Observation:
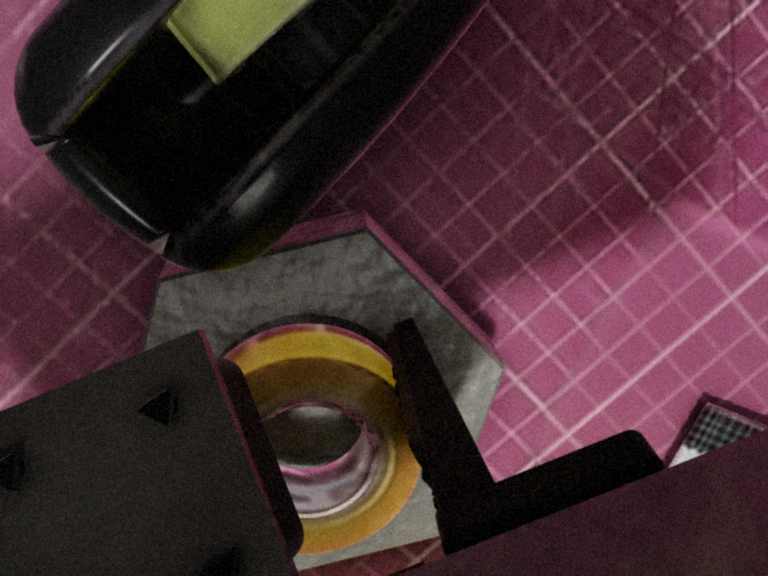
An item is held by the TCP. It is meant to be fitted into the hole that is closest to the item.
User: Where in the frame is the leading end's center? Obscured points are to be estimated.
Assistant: [305, 419]

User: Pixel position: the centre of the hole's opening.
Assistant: [309, 416]

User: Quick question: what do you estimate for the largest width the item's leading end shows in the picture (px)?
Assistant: 215 px

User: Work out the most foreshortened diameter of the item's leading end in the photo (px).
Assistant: 183 px

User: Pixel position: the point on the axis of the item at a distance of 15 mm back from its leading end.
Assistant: [308, 459]

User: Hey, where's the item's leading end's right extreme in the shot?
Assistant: [411, 414]

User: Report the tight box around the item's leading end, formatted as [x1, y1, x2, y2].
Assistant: [196, 323, 410, 507]

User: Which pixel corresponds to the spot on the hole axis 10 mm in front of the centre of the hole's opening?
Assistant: [310, 438]

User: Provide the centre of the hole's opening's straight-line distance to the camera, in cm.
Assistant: 19.9 cm

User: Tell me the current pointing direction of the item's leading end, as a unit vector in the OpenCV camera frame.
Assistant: [-0.12, -0.39, 0.91]

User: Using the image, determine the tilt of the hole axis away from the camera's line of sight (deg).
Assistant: 27°

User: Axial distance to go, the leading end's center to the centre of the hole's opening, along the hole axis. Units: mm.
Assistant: 5.3 mm

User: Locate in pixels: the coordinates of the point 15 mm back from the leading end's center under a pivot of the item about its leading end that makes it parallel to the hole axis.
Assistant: [305, 454]

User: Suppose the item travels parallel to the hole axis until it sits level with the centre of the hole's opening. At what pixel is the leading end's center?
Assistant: [305, 407]

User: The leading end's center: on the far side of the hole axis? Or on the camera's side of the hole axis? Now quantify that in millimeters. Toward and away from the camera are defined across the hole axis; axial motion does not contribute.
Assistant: Camera's side, 2.1 mm

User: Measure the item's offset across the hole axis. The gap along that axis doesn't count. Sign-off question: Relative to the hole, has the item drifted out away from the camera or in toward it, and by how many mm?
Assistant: In toward the camera, 2.1 mm

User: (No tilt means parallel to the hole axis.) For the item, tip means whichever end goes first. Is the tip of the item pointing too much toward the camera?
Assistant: Yes

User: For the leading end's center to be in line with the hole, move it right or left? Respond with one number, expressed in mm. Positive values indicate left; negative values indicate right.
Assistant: -0.9

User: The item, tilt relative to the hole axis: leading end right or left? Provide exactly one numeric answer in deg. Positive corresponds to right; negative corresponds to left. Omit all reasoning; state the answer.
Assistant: -2

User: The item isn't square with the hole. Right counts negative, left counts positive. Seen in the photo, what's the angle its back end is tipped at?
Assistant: -2°
